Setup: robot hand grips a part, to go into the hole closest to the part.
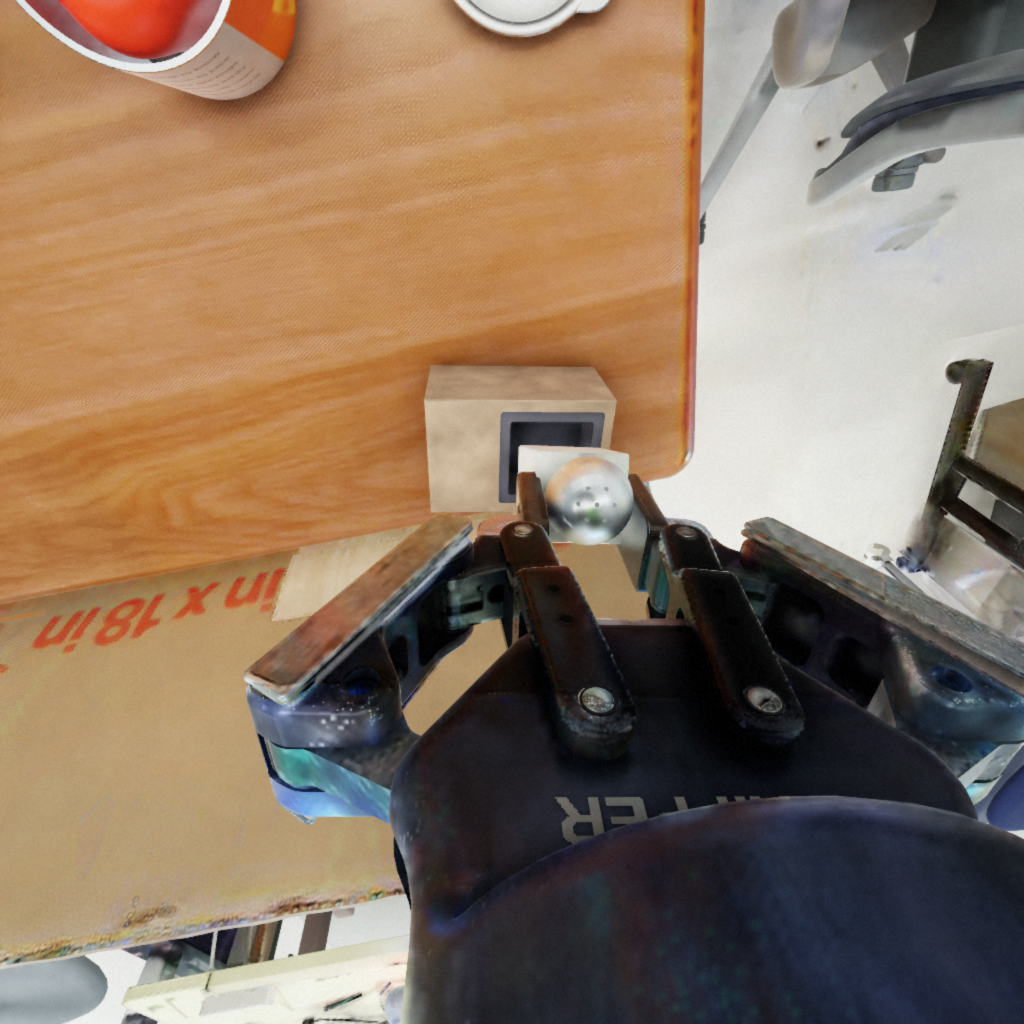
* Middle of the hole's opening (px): (549, 459)
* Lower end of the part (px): (558, 487)
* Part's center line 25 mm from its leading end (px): (567, 491)
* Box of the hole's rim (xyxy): [508, 421, 594, 494]
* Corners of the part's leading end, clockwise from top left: (518, 444), (601, 447), (596, 529), (515, 527)
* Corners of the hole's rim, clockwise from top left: (510, 421), (594, 421), (584, 494), (508, 494)
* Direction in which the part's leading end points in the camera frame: [-0.04, -0.10, 0.99]
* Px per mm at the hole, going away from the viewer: 2.0
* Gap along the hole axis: 13.3 mm
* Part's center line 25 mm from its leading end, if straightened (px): (568, 520)
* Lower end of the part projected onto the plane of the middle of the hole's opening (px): (553, 472)

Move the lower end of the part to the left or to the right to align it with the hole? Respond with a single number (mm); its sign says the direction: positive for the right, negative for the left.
-0.1

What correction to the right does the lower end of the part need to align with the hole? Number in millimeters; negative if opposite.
-0.1

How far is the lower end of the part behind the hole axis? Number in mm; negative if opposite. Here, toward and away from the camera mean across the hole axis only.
6.9

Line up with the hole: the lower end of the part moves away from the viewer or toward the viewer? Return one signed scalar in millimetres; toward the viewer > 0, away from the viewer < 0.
6.9

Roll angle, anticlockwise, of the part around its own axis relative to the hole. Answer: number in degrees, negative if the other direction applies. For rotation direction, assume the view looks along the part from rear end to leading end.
-2

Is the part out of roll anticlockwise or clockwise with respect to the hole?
Clockwise

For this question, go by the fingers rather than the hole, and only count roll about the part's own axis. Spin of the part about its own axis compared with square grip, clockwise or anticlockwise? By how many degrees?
1 degree clockwise

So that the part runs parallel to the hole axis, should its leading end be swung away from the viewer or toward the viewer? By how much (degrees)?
26 degrees toward

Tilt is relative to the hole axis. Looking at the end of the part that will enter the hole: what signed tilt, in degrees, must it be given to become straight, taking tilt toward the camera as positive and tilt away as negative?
26°
